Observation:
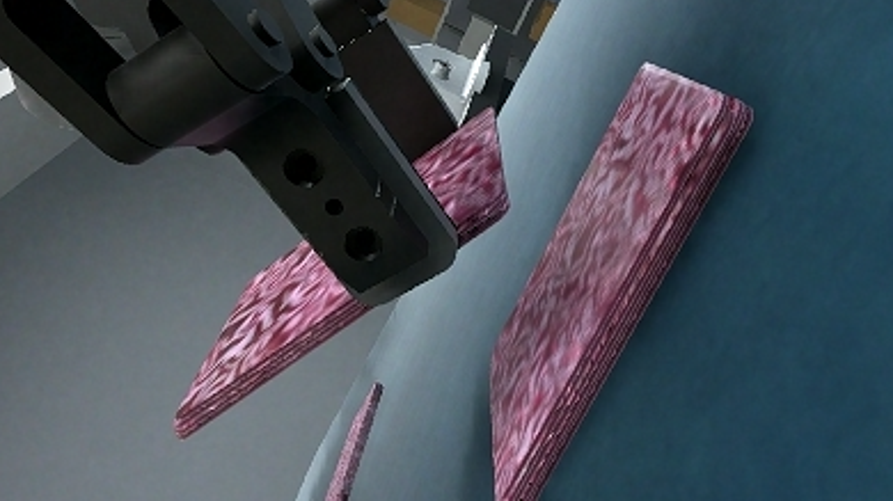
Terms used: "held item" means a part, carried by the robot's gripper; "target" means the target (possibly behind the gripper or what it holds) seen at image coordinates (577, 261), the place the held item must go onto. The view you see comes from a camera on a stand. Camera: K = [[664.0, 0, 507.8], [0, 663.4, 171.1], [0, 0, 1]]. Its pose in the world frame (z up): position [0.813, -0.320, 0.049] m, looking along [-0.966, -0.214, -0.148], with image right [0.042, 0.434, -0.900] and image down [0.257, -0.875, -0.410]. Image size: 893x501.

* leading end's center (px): (354, 263)
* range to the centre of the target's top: 14.5 cm
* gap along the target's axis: 43.2 mm
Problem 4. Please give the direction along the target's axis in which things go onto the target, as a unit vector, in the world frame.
[0.00, 0.00, -1.00]
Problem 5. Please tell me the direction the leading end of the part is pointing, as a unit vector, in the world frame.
[-0.12, -0.46, -0.88]
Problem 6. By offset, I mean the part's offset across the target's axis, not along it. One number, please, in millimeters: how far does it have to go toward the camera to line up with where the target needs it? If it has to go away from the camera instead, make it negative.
+24.4 mm
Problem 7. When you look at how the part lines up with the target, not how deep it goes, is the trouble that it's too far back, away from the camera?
Yes
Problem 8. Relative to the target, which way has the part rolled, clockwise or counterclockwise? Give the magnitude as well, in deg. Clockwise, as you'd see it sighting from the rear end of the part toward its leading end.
clockwise, 4°
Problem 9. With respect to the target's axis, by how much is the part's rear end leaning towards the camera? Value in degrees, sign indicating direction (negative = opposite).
17
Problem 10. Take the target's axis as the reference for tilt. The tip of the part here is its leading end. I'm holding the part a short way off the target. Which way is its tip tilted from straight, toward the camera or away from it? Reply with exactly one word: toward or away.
away
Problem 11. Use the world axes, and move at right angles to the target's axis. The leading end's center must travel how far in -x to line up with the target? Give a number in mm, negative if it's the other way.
-15.4
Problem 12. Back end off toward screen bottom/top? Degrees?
Toward screen top, 23°
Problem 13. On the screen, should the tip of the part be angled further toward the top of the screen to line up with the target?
Yes
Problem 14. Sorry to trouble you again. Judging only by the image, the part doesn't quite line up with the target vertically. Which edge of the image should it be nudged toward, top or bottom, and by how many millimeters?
Top, 20.1 mm
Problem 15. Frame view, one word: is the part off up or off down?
down
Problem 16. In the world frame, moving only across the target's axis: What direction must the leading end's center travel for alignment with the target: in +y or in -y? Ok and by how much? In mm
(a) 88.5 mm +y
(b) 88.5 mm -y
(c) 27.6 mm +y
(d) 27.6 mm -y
c
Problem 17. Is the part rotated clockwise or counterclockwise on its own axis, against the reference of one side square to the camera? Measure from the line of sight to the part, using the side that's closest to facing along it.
clockwise
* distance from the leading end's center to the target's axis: 31.6 mm
